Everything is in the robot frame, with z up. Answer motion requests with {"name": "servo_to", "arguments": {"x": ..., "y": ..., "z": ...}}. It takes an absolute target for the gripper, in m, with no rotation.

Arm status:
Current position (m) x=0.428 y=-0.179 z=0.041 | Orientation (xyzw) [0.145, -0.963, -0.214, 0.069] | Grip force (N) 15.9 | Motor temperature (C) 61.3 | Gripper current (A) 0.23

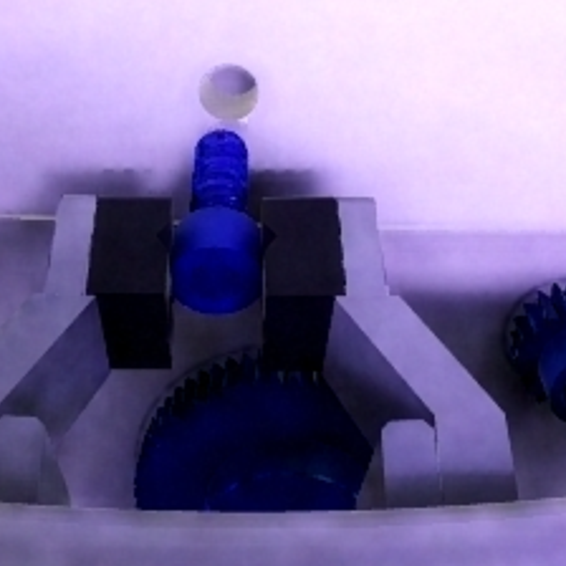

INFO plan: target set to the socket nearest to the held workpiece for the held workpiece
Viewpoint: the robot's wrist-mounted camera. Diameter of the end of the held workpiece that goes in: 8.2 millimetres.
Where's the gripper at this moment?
x=0.428 y=-0.179 z=0.041
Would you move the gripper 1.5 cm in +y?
{"name": "servo_to", "arguments": {"x": 0.428, "y": -0.164, "z": 0.041}}
